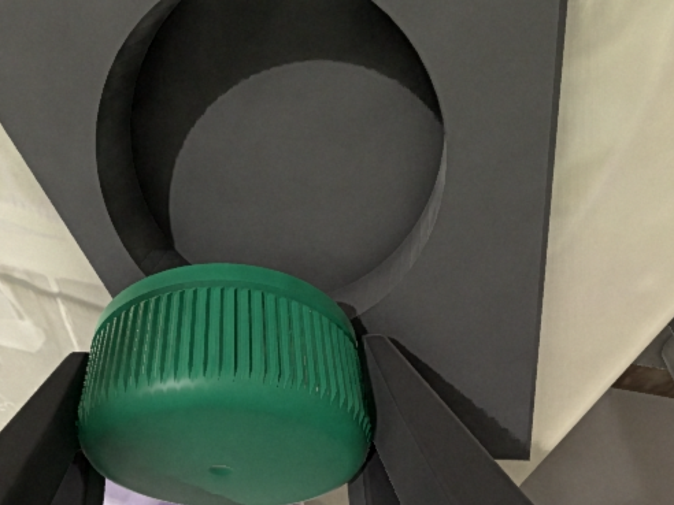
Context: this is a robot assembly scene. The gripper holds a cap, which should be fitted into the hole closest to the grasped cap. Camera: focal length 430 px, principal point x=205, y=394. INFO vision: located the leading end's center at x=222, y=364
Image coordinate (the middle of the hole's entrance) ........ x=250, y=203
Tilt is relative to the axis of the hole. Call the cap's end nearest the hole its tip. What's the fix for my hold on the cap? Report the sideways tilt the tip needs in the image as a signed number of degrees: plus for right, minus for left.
17.6°
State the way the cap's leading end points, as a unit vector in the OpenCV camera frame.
[0.06, -0.84, 0.54]
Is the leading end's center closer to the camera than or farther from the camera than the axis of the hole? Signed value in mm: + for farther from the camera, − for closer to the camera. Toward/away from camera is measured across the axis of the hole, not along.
23.2
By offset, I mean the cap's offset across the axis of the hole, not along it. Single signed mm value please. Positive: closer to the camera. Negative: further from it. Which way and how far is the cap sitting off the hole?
-23.2
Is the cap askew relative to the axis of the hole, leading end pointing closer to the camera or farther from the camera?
closer
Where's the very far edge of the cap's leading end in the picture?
x=188, y=421
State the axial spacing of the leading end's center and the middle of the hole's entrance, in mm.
7.5
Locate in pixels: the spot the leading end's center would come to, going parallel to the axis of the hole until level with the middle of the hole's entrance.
x=235, y=336
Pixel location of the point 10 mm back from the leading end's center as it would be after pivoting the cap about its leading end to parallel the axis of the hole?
x=203, y=408
